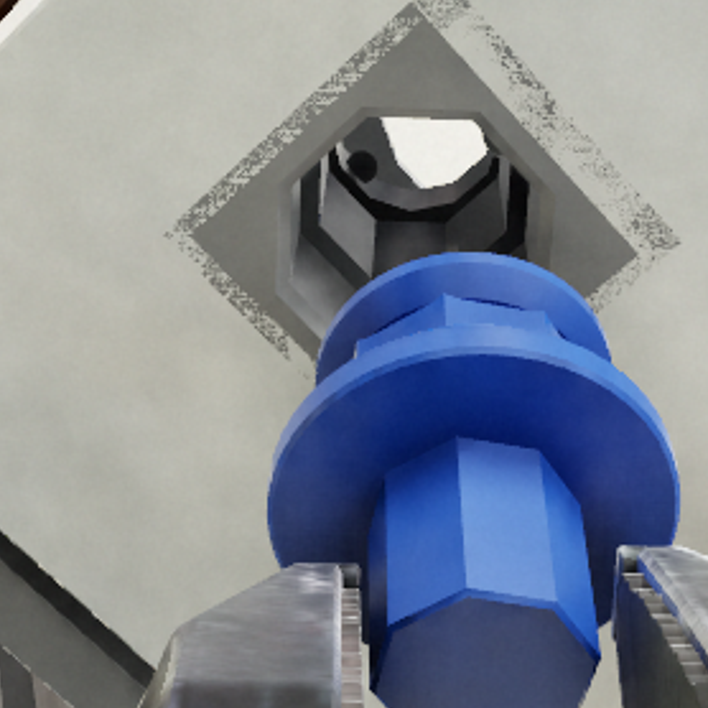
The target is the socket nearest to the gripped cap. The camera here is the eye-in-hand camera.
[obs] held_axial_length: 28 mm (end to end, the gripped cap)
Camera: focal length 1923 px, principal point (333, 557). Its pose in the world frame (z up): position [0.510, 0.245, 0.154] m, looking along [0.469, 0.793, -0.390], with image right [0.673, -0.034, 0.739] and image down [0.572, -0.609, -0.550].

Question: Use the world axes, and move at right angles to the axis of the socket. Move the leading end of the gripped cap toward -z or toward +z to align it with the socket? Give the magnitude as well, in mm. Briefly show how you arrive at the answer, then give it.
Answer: Move to the right ≈ -2.9 mm, along [0.63, -0.07, 0.77]
Move away from the viewer ≈ 2.0 mm, along [0.75, -0.18, -0.63]
z: -2.9 × 0.77 + 2.0 × -0.63 = -3.5 mm
Final answer: -z, 3.5 mm
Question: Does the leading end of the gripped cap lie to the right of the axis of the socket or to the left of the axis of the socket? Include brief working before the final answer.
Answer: Leading end at (461, 360), socket at (415, 244)
Gap along the axis ≈ 28.9 mm
Pushed straight in, it lands at (454, 217)
Its miss has a component of 39.1 px to the right
Scale that way ≈ 13.3 px/mm
Offset = 39.1 / 13.3 = 2.9 mm
Final answer: Right
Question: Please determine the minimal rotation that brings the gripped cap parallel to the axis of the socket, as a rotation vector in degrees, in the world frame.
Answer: [-8, 1, -11]
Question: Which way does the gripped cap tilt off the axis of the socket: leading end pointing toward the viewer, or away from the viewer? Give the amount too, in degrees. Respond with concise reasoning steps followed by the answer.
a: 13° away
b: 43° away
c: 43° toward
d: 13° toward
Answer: If it were straight, the gripped cap would be seen about 22° from end-on
It's seen about 35° from end-on
Its tail end leans 35 - 22 = 13° away from the viewer, so its leading end points toward the viewer
Final answer: d
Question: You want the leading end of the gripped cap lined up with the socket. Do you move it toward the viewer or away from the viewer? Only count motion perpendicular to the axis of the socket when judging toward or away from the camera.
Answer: Away
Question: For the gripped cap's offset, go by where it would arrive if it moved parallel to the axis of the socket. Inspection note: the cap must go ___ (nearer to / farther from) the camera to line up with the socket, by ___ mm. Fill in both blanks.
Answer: Farther from, 2.0 mm
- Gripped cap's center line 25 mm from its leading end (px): (481, 637)
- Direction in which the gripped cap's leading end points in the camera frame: [0.01, -0.65, 0.76]
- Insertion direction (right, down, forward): [0.04, -0.46, 0.89]
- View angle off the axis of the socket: 18°
